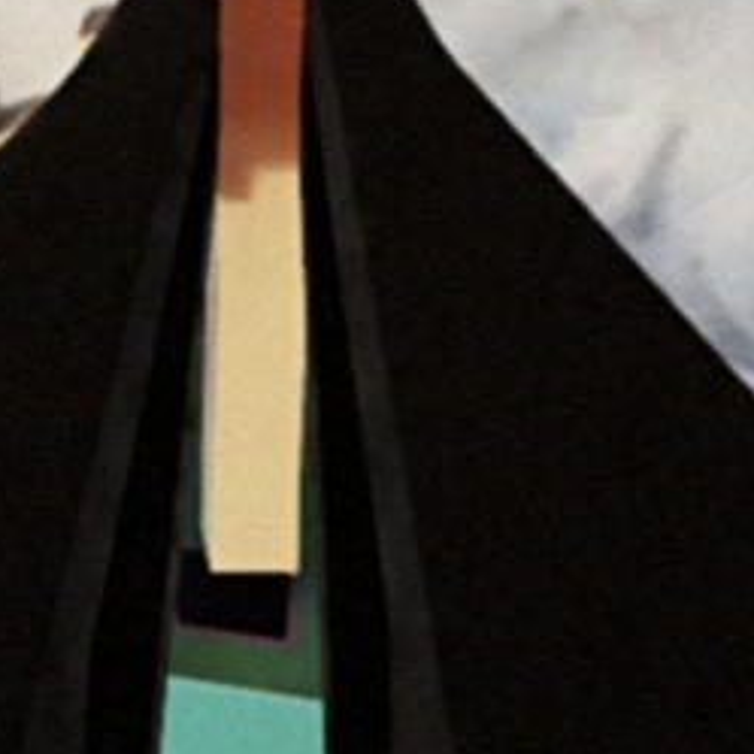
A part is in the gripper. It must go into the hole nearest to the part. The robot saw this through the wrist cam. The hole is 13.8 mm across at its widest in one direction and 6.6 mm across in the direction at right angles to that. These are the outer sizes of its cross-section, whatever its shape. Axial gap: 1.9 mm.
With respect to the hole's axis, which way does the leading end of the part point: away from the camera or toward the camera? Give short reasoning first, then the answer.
Leading end at (249, 550)
50 mm back along its center line: (250, 248)
If it were straight, that would be at (247, 205)
The difference has a component of 42.1 px toward the camera
At about 9.51 px/mm, that's 42.1 / 9.51 = 4.4 mm
Its rear end leans asin(4.4 / 50) = 5° that way, so its leading end points away from the camera
=> Away
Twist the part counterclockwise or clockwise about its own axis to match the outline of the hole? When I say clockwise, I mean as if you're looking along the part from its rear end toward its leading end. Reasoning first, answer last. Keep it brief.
Across its leading end, its midline runs from (201, 549) to (297, 551)
Matched to the hole, that would run from (202, 542) to (296, 558)
So it's rolled about 6° counterclockwise
=> Clockwise
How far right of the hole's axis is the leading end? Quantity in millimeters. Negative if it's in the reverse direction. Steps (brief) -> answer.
Leading end at (249, 550), hole at (228, 592)
Gap along the axis ≈ 1.9 mm
Pushed straight in, it lands at (249, 562)
Its miss has a component of 21.3 px right
Scale that way ≈ 8.78 px/mm
Offset = 21.3 / 8.78 = 2.4 mm
=> 2.4
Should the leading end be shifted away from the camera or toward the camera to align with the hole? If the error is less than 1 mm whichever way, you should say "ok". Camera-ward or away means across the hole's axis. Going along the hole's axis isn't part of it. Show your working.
Leading end at (249, 550), hole at (228, 592)
Gap along the axis ≈ 1.9 mm
Pushed straight in, it lands at (249, 562)
Its miss has a component of 28.6 px away from the camera
Scale that way ≈ 11.24 px/mm
Offset = 28.6 / 11.24 = 2.5 mm
=> Toward
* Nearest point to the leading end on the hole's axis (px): (228, 580)
